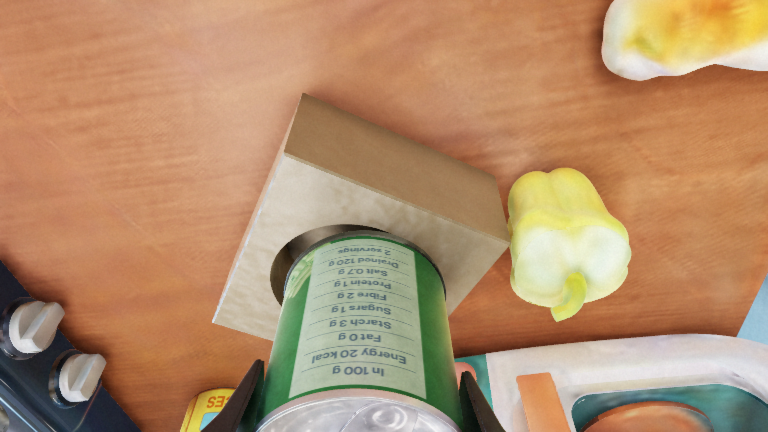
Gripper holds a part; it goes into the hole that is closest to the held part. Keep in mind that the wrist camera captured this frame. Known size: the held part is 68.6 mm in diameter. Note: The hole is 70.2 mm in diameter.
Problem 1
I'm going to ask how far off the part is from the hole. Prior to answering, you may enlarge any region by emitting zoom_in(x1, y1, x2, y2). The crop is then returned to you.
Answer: zoom_in(180, 82, 530, 432)
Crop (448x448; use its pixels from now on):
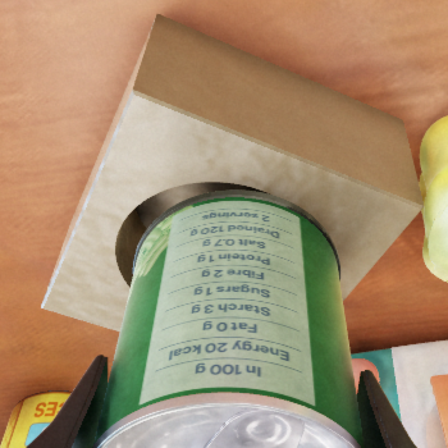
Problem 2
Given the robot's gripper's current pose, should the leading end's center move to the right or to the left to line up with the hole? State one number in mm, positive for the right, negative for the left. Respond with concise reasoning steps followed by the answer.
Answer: Leading end at (237, 274), hole at (218, 261)
Gap along the axis ≈ 5.3 mm
Pushed straight in, it lands at (238, 262)
Its miss has a component of 19.2 px to the right
Scale that way ≈ 2.94 px/mm
Offset = 19.2 / 2.94 = 6.5 mm
Final answer: -6.5
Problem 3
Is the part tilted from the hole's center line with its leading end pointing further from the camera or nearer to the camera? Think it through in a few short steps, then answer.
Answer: If it were straight, the part would be seen about 48° from end-on
It's seen about 41° from end-on
Its tail end leans 48 - 41 = 7° nearer to the camera, so its leading end points further from the camera
Final answer: Further
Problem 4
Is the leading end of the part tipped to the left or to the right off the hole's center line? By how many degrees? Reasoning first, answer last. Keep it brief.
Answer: Leading end at (237, 274)
50 mm back along its center line: (232, 396)
If it were straight, that would be at (227, 408)
The difference has a component of 3.2 px to the right
At about 3.65 px/mm, that's 3.2 / 3.65 = 0.9 mm
Its tail end leans asin(0.9 / 50) = 1° that way, so its leading end points to the left
Final answer: Left, 1°
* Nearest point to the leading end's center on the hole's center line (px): (217, 273)
